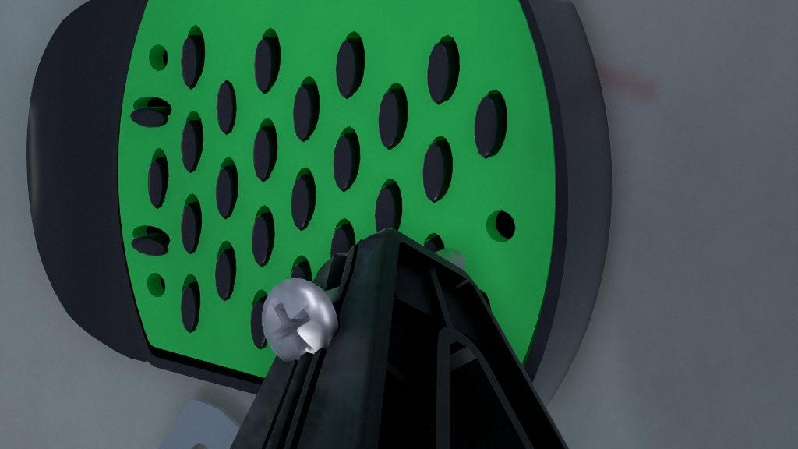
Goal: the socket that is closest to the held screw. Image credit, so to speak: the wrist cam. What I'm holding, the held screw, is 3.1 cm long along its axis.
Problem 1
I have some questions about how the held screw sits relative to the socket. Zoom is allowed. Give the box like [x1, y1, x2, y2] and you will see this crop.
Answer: [200, 59, 590, 449]
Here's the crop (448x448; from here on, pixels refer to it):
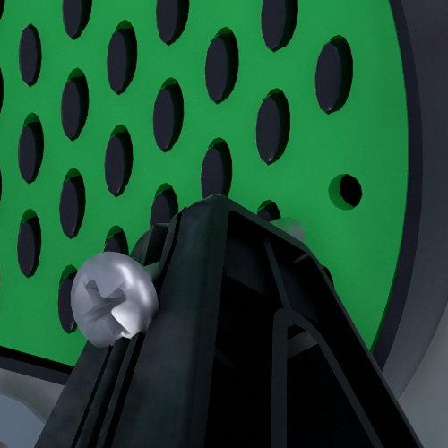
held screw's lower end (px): [287, 235]
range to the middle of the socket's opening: 12.2 cm
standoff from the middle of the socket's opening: 20 mm
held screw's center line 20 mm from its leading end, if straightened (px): [178, 274]
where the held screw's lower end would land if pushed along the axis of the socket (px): [365, 208]
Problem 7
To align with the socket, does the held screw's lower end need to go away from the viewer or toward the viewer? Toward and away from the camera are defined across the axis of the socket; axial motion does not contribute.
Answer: away
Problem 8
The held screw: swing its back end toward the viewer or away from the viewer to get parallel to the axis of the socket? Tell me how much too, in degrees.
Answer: 0.7° away
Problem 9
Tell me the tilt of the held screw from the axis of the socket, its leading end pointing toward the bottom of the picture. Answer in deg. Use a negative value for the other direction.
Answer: -0.9
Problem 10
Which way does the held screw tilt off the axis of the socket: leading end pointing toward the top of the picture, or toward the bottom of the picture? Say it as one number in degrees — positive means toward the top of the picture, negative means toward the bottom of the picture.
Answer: 0.9
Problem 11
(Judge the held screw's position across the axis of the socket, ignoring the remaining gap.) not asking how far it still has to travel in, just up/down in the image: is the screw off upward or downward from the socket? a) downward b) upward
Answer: a
